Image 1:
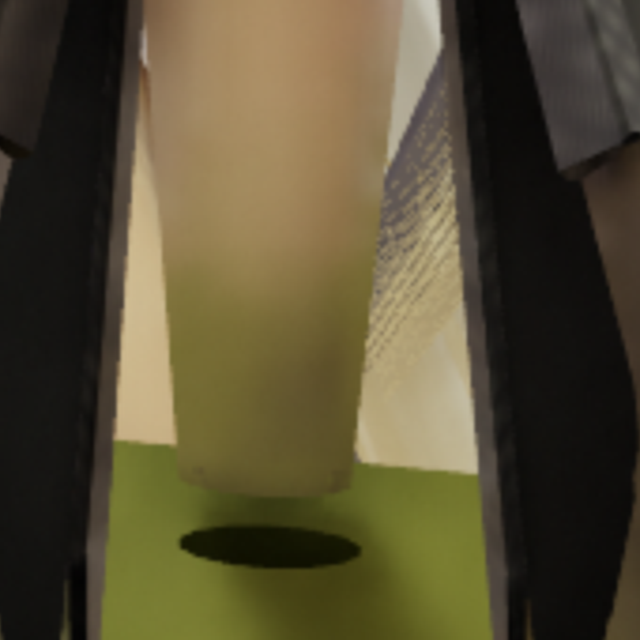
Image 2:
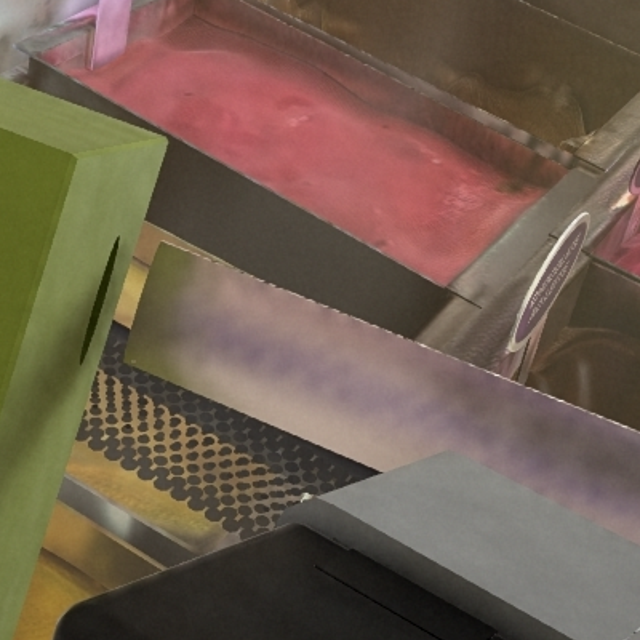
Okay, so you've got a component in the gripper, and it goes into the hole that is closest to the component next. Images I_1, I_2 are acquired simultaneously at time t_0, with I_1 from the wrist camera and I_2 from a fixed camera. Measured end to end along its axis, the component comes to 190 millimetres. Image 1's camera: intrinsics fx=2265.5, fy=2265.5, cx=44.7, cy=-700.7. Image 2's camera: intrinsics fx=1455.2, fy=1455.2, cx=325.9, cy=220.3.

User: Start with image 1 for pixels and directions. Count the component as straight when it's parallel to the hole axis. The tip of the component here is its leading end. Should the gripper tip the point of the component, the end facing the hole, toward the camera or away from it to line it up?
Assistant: Toward the camera
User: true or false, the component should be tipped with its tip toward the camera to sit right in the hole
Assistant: true
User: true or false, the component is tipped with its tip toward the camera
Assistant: false
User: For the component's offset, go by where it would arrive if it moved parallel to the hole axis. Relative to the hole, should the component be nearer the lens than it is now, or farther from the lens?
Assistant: Nearer
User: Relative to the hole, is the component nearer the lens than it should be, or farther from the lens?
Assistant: Farther
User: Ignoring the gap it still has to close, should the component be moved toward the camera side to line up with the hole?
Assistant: Yes
